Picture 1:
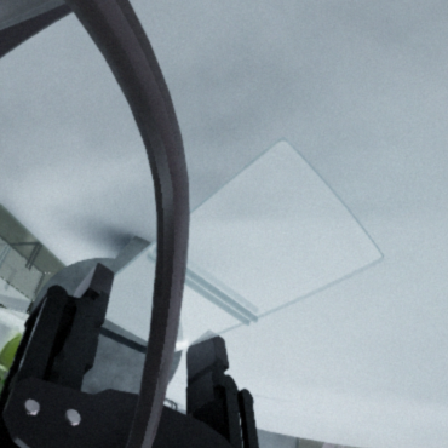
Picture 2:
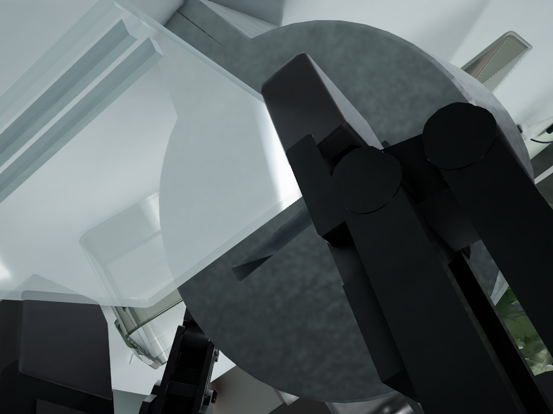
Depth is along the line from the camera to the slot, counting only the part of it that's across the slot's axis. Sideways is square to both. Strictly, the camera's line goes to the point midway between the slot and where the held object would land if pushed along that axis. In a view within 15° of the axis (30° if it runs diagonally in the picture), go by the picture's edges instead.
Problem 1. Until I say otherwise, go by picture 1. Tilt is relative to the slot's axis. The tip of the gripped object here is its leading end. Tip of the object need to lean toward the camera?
No

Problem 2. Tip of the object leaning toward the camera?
Yes

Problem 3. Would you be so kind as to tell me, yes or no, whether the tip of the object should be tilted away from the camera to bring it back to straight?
Yes

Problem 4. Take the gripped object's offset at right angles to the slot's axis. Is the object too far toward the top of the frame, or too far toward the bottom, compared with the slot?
Too far toward the bottom

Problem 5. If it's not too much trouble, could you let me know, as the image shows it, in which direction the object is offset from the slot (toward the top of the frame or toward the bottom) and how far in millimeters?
Toward the bottom of the frame, 3 mm

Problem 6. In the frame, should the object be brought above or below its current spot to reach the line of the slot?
Above
